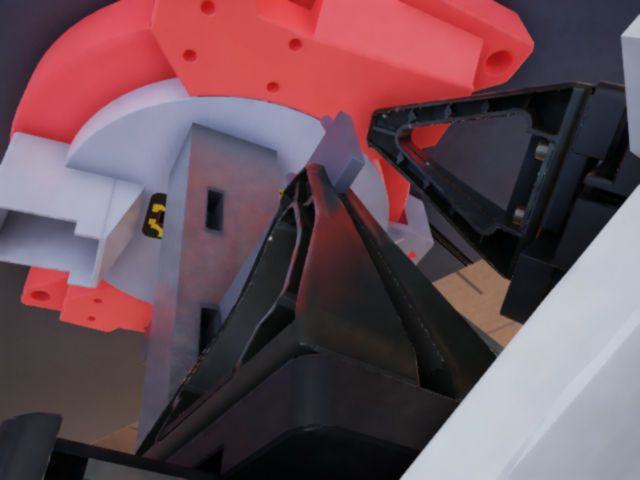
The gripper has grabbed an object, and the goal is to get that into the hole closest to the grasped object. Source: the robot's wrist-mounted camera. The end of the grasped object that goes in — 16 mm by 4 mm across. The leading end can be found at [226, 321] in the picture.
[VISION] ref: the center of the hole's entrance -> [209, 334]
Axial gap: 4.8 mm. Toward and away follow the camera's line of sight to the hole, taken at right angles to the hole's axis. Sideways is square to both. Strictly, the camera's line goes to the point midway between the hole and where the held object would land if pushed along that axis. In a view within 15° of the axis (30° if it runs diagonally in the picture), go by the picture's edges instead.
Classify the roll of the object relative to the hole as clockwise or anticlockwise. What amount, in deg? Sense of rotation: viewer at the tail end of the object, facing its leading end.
4° clockwise
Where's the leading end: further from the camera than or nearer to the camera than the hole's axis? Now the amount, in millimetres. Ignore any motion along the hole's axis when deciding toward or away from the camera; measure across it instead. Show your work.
Leading end at [226, 321], hole at [209, 334]
Gap along the axis ≈ 4.8 mm
Pushed straight in, it lands at [220, 329]
Its miss has a component of 10.5 px further from the camera
Scale that way ≈ 2.92 px/mm
Offset = 10.5 / 2.92 = 3.6 mm
So: 3.6 mm further
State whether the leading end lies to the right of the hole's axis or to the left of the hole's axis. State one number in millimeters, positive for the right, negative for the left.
+1.8
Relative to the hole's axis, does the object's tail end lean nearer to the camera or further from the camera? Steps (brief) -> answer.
If it were straight, the object would be seen about 37° from end-on
It's seen about 59° from end-on
Its tail end leans 59 - 37 = 22° further from the camera, so its leading end points nearer to the camera
So: further
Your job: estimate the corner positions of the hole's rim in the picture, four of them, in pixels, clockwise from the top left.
[201, 306], [219, 310], [217, 364], [198, 361]
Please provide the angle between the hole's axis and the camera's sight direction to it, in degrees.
35
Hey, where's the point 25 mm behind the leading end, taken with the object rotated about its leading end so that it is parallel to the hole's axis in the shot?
[262, 273]
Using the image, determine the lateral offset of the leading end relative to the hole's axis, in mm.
4.0
